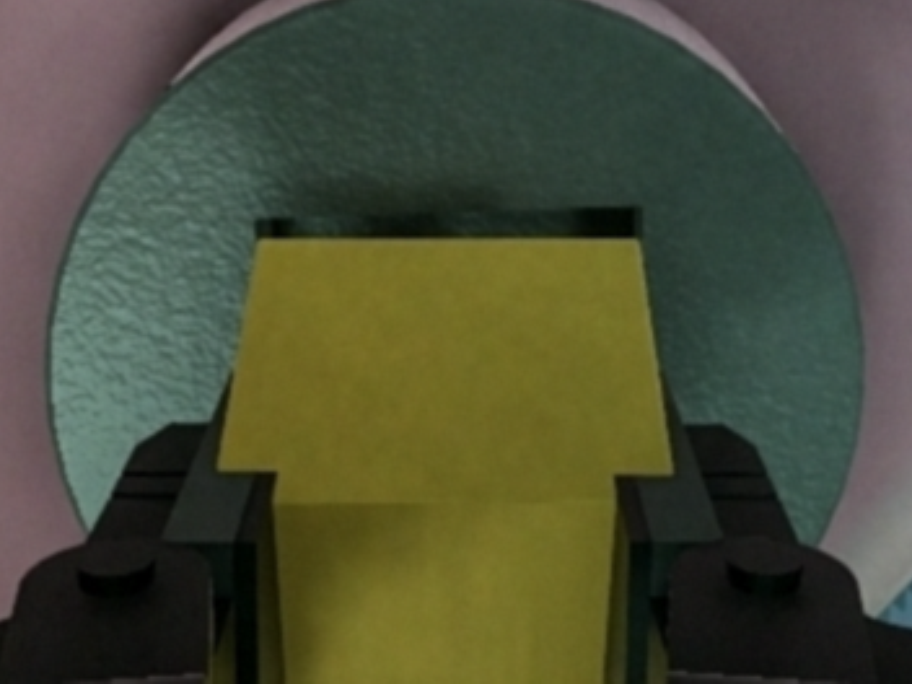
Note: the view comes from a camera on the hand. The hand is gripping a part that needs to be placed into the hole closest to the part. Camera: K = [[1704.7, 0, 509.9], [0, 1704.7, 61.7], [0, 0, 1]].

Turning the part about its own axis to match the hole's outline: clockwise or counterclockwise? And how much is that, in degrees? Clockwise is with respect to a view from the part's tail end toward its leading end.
Counterclockwise, 2 degrees
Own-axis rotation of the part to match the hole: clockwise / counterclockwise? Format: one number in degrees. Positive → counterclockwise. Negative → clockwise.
2
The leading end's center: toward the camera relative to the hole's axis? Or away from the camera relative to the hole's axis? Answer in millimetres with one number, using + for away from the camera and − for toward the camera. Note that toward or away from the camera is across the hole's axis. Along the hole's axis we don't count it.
-7
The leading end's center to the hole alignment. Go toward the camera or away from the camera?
Away
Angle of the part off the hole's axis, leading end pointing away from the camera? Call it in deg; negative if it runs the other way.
-19
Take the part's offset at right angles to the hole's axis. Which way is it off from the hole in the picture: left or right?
Left
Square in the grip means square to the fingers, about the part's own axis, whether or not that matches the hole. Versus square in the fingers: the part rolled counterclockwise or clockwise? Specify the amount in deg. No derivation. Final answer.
0 degrees
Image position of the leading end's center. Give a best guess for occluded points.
x=449, y=377
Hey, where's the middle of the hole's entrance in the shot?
x=455, y=387
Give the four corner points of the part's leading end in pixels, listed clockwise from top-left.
x=257, y=237, x=638, y=236, x=622, y=502, x=277, y=504
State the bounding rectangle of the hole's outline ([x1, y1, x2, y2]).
[254, 205, 648, 561]
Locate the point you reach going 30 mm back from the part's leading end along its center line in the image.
x=446, y=624
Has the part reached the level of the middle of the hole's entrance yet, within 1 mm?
No
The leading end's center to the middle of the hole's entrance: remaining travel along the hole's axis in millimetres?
15 mm
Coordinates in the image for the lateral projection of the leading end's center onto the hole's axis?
x=452, y=447
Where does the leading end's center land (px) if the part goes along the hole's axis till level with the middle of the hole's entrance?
x=452, y=322
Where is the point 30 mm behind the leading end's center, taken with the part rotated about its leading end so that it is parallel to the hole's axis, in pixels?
x=440, y=521
